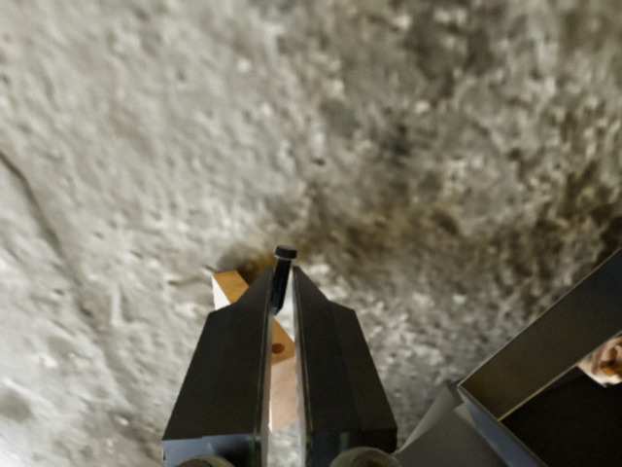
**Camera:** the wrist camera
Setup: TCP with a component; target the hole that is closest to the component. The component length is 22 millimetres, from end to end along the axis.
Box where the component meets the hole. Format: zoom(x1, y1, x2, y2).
zoom(140, 210, 320, 390)
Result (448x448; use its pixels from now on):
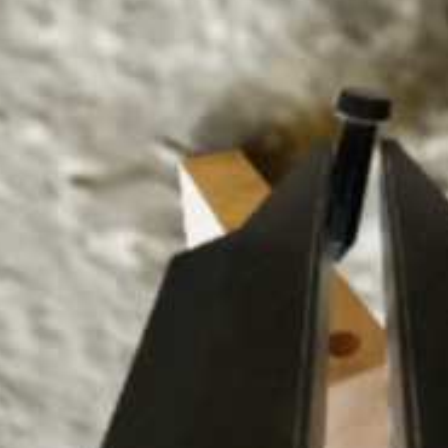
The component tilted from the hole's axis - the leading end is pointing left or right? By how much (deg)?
left, 12 deg
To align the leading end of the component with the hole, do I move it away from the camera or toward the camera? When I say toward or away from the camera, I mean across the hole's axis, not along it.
away
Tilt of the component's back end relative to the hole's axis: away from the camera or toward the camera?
away
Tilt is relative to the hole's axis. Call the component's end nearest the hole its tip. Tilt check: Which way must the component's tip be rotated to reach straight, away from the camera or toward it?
The tip must be rotated 12° away from the camera.
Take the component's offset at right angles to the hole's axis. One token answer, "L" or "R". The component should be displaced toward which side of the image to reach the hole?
R
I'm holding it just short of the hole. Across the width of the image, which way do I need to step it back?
To the right.
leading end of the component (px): x=334, y=261
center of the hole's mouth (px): x=342, y=344
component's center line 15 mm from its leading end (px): x=355, y=147
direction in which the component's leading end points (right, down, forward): [-0.19, 0.98, 0.11]
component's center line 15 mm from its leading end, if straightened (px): x=331, y=155
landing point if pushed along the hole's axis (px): x=337, y=368
